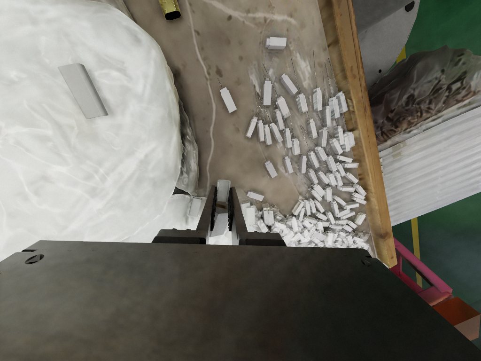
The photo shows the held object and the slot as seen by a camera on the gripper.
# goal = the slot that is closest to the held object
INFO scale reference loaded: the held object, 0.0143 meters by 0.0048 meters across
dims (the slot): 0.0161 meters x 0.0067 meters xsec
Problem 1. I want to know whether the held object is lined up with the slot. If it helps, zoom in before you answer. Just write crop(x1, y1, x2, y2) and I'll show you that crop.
crop(160, 140, 260, 240)
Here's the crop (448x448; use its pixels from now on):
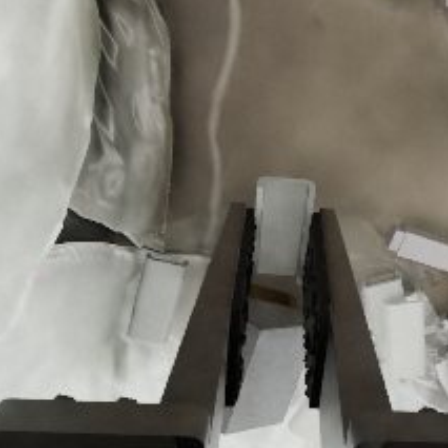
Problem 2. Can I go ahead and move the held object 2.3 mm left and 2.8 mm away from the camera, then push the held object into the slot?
Not yet. That move goes the wrong way. Swing the held object's tail end 10° right and 17° away from the camera, pivoting on its leading end. Move the held object 2.3 mm left and 2.8 mm toward the camera. Then slide it straight in.
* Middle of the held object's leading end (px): (276, 276)
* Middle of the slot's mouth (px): (262, 293)
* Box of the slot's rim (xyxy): [232, 282, 290, 306]
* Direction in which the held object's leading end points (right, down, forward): [-0.15, 0.81, 0.57]
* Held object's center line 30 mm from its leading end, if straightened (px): (310, 178)
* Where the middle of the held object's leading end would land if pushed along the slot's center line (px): (271, 291)
